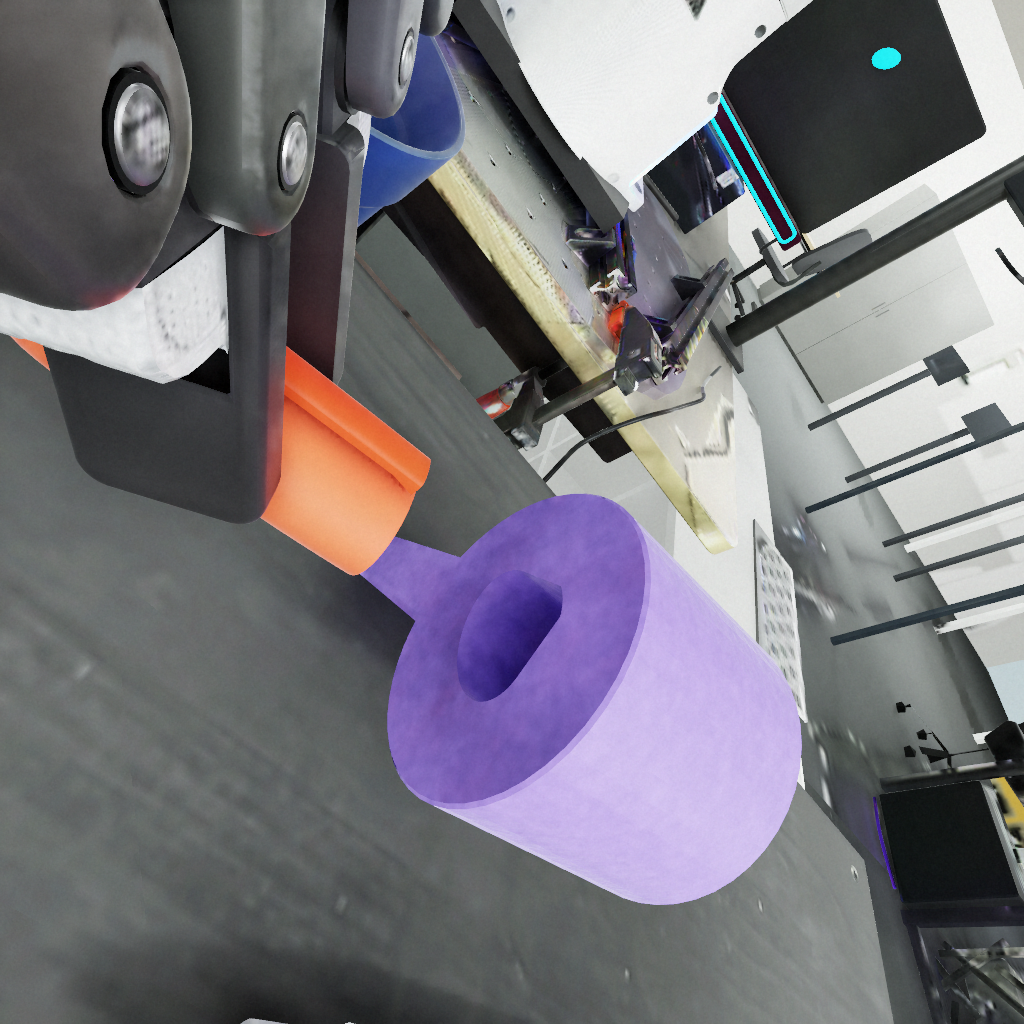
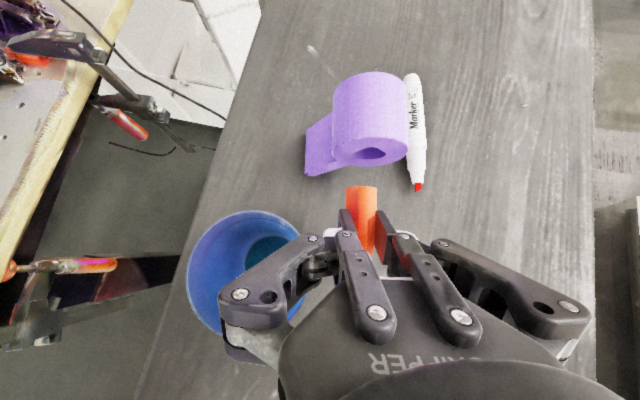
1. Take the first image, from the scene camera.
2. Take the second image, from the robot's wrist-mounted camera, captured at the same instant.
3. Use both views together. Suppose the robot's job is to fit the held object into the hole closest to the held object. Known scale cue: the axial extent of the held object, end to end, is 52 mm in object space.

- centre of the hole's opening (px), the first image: [501, 628]
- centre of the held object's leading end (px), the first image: [386, 513]
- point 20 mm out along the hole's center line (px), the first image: [412, 563]
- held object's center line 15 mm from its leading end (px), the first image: [302, 453]
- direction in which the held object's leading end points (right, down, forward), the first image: [0.70, 0.56, 0.45]
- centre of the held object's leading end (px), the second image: [361, 188]
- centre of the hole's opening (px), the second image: [369, 154]
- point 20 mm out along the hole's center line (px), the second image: [369, 179]
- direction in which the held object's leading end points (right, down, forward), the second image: [0.04, -0.99, 0.14]
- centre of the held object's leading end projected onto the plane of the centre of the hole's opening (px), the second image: [361, 154]
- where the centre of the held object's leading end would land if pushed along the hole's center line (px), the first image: [503, 601]

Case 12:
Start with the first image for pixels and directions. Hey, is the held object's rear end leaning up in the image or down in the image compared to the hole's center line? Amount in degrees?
down, 2°

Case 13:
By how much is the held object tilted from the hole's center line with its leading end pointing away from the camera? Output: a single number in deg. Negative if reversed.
-2

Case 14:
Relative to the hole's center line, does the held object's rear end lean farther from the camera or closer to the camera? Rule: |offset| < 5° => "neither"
neither

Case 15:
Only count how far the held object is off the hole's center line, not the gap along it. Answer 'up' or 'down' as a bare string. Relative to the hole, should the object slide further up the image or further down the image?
down

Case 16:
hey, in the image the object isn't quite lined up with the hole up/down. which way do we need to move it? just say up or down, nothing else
down

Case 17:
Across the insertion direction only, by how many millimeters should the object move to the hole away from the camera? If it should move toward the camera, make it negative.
-4.4 mm

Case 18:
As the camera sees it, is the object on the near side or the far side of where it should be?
the far side

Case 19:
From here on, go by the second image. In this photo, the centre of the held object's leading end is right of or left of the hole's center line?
left

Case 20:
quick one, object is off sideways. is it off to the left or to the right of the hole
to the left
